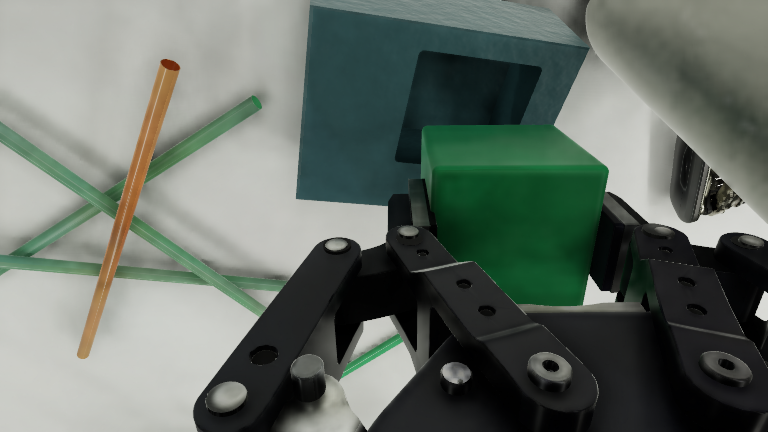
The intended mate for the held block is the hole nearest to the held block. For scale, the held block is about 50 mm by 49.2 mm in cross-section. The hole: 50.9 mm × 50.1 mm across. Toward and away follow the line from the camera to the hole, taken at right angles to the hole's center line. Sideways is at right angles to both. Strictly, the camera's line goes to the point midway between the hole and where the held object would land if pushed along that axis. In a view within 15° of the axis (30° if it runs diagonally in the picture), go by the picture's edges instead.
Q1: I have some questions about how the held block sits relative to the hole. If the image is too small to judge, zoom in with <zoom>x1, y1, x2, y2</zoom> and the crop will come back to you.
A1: <zoom>300, 0, 680, 380</zoom>
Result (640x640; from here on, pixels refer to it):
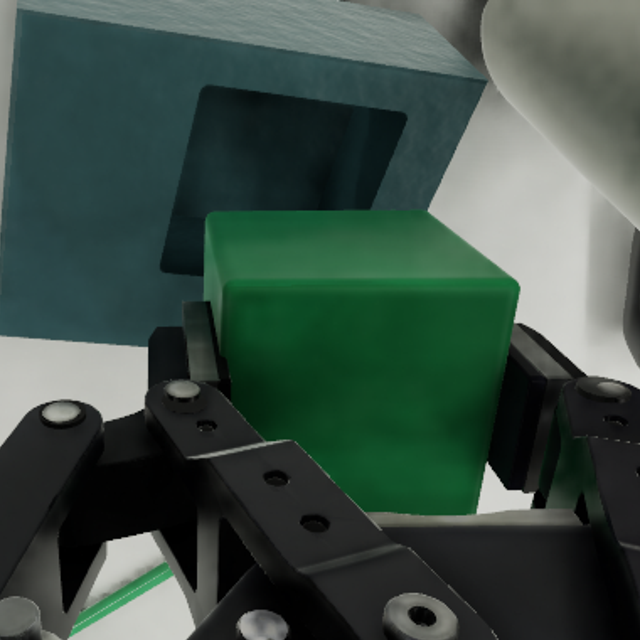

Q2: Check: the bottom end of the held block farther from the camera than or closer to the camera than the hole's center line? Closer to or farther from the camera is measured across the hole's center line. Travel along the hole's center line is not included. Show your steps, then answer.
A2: Leading end at (308, 314), hole at (276, 197)
Gap along the axis ≈ 28.1 mm
Pushed straight in, it lands at (281, 247)
Its miss has a component of 47.9 px farther from the camera
Scale that way ≈ 3.25 px/mm
Offset = 47.9 / 3.25 = 14.7 mm
So: farther

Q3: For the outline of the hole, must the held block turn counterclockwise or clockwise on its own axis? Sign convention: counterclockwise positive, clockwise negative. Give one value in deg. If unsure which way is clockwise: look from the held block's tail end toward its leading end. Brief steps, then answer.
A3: Across its leading end, its midline runs from (202, 315) to (413, 313)
Matched to the hole, that would run from (205, 297) to (409, 331)
So it's rolled about 10° counterclockwise
So: -10

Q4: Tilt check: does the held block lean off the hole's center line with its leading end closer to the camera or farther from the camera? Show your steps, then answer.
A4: If it were straight, the held block would be seen about 42° from end-on
It's seen about 24° from end-on
Its tail end leans 42 - 24 = 18° closer to the camera, so its leading end points farther from the camera
So: farther
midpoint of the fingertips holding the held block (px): (322, 338)
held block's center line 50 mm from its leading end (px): (358, 417)
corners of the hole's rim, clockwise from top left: (201, 83), (410, 113), (337, 289), (157, 272)
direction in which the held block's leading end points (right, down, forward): [0.01, -0.42, 0.91]
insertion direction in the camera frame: [-0.09, -0.66, 0.74]
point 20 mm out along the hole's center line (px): (295, 242)
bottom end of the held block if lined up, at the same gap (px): (304, 262)
